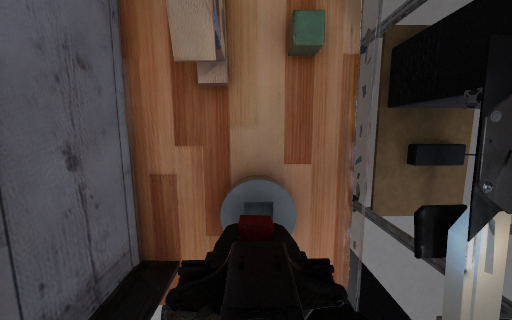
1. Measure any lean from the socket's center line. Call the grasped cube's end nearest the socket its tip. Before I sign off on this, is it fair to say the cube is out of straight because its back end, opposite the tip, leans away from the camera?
No
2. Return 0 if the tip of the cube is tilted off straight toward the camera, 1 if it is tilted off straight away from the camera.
1
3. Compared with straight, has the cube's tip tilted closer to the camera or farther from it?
Farther from the camera.
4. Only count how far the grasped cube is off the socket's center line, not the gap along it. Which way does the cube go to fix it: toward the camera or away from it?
Toward the camera, 2 mm.
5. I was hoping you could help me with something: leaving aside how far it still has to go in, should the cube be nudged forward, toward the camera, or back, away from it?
forward
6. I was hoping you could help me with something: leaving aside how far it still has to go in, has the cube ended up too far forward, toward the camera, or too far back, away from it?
back
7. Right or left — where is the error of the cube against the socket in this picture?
Left
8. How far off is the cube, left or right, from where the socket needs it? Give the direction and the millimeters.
4 mm left
